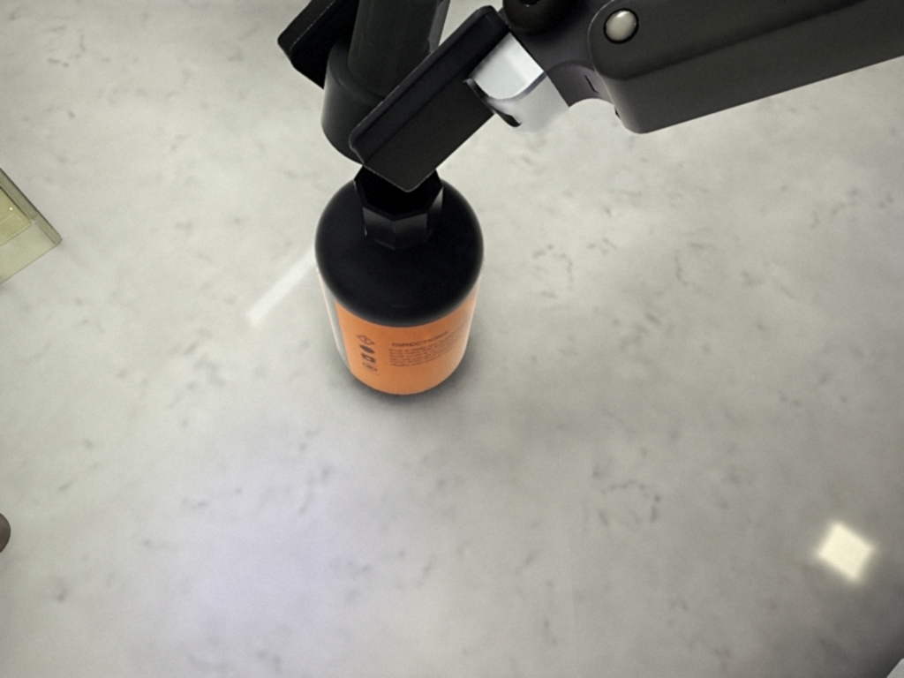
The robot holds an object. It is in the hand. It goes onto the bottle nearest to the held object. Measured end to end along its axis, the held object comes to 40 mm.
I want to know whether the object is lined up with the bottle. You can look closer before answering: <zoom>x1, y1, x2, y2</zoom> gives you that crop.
<zoom>180, 0, 520, 340</zoom>
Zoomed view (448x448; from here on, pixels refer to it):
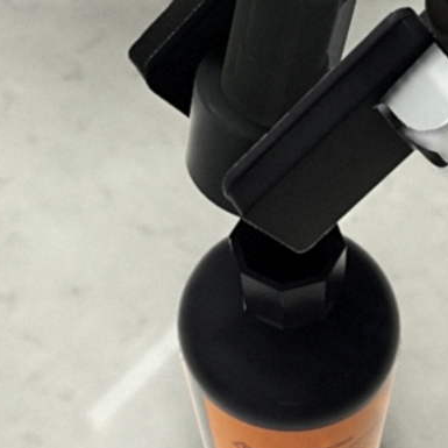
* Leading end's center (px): [257, 169]
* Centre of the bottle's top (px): [287, 240]
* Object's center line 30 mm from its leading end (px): [292, 21]
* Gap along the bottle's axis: 5 mm
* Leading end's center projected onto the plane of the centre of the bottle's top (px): [259, 185]
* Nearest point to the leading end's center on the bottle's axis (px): [286, 225]
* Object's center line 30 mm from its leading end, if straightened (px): [246, 39]
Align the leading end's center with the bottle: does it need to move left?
No
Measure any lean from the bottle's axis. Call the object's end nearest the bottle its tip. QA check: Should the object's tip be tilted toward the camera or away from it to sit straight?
The tip should be tilted 9° away from the camera.
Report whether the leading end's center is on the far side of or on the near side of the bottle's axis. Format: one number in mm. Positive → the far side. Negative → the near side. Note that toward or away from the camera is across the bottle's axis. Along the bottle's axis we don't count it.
12
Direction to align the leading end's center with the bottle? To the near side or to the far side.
Near side
